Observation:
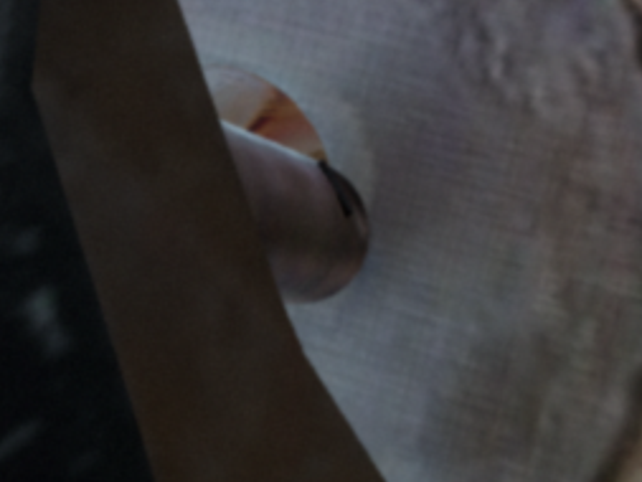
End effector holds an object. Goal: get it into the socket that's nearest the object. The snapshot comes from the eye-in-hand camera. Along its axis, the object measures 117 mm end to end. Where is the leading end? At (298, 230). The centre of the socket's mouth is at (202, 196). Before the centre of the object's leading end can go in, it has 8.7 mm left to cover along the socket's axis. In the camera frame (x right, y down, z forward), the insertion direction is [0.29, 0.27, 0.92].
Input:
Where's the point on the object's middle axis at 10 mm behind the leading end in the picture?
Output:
(279, 226)

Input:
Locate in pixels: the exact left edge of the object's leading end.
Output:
(228, 232)

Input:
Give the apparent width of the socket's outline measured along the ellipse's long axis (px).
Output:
269

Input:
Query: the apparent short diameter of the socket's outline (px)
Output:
256

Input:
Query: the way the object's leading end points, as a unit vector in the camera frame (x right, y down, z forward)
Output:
[0.29, 0.25, 0.92]

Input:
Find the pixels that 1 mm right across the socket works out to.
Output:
9.4

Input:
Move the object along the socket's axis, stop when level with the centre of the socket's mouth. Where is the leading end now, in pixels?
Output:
(315, 236)

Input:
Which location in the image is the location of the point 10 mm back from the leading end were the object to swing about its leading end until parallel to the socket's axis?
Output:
(278, 224)

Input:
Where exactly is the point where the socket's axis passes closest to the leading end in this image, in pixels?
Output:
(181, 189)

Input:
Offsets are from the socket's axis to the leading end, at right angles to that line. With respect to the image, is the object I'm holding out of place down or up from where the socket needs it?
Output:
down

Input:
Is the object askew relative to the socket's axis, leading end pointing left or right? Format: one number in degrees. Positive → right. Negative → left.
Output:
0

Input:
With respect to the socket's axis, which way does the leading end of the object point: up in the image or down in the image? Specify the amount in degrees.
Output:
1° up

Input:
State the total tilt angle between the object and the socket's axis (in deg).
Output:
1
